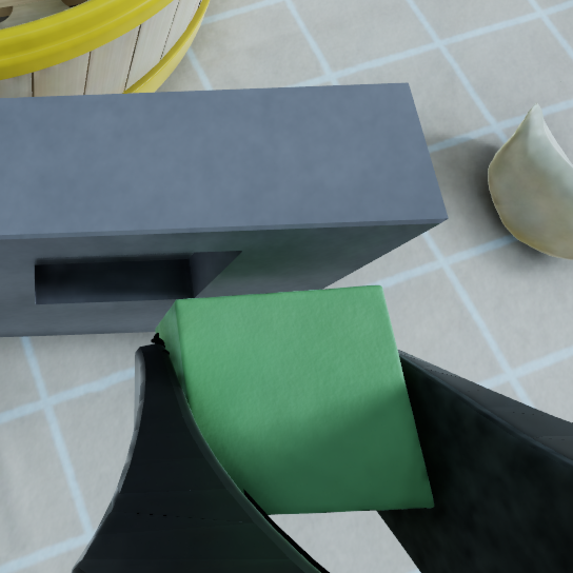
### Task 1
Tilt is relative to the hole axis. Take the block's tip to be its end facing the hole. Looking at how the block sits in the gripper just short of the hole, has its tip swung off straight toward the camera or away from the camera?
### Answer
Its tip has swung 2° toward the camera.
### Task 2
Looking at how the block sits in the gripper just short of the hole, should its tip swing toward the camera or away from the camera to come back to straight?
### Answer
Its tip should swing 2° away from the camera.
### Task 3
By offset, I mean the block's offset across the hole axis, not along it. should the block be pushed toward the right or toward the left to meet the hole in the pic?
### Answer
toward the left
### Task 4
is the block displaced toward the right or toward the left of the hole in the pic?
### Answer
toward the right
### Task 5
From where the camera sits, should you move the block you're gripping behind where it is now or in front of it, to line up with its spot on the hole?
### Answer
Behind
